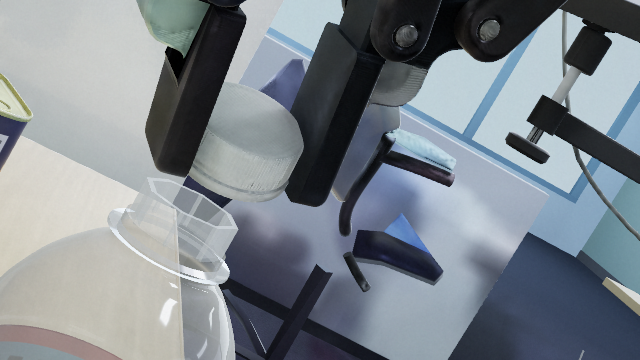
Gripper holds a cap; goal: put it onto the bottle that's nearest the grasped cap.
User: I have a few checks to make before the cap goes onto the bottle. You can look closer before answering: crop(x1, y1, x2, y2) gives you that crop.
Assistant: crop(70, 40, 320, 290)
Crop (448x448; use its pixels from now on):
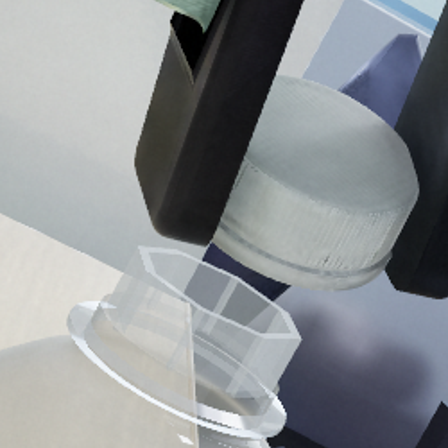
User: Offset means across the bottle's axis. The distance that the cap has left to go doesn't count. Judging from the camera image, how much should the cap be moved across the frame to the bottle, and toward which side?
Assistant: 2.3 mm toward the left
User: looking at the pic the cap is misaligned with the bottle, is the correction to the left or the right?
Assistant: to the left
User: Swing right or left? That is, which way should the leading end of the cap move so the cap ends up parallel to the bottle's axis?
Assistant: left
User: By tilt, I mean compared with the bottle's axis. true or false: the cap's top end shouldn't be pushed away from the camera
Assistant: false
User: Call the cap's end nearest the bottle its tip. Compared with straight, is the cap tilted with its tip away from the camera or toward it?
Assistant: It's tilted with its tip away from the camera.
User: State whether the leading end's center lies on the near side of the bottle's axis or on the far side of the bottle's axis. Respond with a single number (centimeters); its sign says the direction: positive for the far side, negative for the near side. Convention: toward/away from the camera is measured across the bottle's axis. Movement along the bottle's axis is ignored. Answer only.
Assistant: 0.35
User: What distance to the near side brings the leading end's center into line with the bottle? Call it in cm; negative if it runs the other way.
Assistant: 0.35
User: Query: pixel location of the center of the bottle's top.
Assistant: x=219, y=292
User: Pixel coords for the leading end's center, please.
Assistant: x=284, y=213
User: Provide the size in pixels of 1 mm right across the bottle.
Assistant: 8.0
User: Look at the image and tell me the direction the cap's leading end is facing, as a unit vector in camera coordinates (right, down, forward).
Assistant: [-0.43, 0.73, 0.52]
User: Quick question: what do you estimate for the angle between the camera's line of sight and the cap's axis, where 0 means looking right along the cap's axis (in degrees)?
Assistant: 57°
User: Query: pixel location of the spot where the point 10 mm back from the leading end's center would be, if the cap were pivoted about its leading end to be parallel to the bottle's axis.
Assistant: x=322, y=146
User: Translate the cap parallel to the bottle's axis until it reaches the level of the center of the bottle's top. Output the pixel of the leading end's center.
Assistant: x=239, y=295
